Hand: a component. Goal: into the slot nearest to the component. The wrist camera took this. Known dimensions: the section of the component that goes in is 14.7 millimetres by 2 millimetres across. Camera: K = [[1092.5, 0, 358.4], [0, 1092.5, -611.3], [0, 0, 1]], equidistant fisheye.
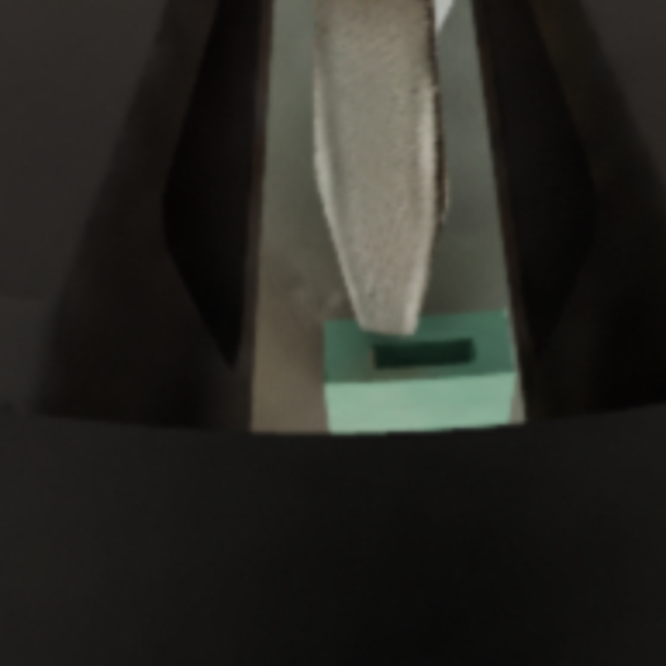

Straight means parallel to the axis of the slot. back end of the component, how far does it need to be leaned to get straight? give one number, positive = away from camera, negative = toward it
+3.6°

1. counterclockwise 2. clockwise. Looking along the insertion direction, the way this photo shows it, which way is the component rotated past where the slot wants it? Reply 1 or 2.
2

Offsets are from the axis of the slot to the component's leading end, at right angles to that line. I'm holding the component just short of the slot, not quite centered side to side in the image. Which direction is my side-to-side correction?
Rightward.

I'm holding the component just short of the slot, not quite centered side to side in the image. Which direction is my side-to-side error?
Leftward.

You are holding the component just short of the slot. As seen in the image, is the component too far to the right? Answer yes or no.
No

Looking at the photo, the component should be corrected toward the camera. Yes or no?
Yes
